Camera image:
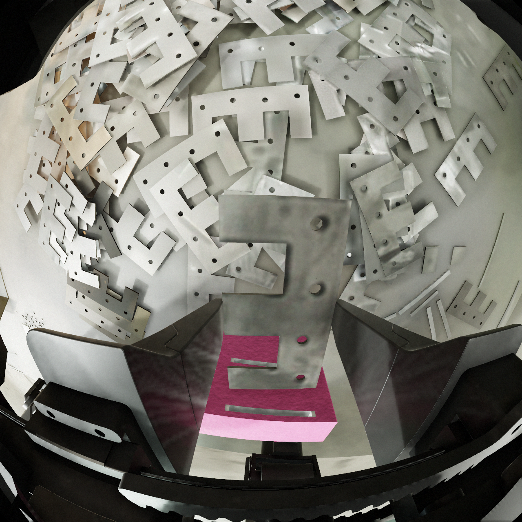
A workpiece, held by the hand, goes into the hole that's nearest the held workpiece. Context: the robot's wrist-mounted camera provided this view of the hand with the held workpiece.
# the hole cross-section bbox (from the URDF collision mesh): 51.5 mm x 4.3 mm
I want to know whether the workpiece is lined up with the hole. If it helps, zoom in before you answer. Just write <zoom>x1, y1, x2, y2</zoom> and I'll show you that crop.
<zoom>80, 140, 390, 450</zoom>
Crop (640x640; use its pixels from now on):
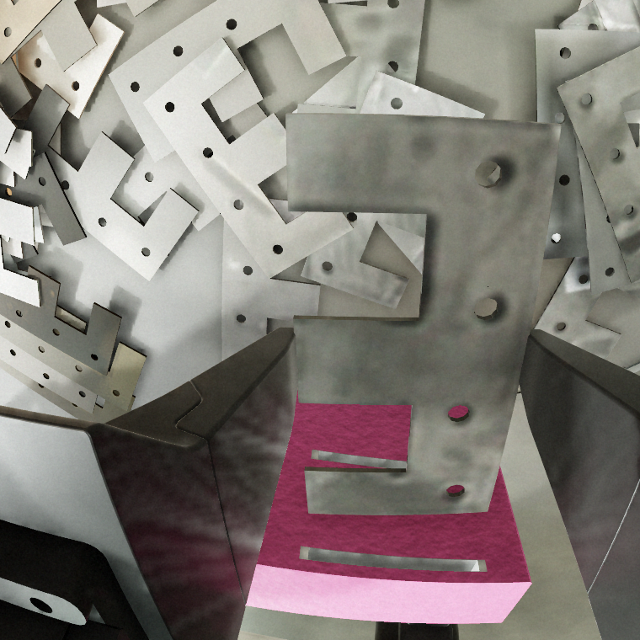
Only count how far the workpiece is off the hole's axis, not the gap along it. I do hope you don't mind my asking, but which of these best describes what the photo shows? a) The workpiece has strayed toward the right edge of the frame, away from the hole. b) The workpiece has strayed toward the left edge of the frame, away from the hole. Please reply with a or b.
b
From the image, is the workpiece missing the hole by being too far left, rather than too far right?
Yes
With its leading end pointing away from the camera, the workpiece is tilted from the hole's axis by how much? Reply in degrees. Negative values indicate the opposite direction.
3.7
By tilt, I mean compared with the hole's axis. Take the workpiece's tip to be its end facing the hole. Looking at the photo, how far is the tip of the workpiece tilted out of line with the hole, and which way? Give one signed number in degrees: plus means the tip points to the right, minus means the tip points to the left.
8.1°
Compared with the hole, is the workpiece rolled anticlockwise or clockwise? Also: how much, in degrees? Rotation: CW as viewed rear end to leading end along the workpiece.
Anticlockwise, 0.1 degrees
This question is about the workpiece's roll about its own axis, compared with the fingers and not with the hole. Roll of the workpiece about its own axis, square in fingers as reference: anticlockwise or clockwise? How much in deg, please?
Anticlockwise, 0.1 degrees
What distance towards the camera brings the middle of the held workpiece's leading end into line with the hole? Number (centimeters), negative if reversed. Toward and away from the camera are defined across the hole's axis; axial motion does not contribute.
0.1
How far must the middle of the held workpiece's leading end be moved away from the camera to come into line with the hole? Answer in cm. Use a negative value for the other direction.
-0.1
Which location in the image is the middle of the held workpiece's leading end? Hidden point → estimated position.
(398, 513)
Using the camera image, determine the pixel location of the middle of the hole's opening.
(395, 562)
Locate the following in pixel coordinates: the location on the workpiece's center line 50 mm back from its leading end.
(411, 367)
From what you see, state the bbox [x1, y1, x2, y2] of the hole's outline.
[307, 547, 479, 571]
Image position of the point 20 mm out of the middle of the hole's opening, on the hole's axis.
(411, 523)
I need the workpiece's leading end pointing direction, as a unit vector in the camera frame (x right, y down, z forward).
[-0.02, 0.92, 0.39]
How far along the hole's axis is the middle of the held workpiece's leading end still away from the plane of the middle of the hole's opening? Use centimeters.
2.1 cm
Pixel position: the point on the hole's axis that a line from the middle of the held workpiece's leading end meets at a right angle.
(412, 520)
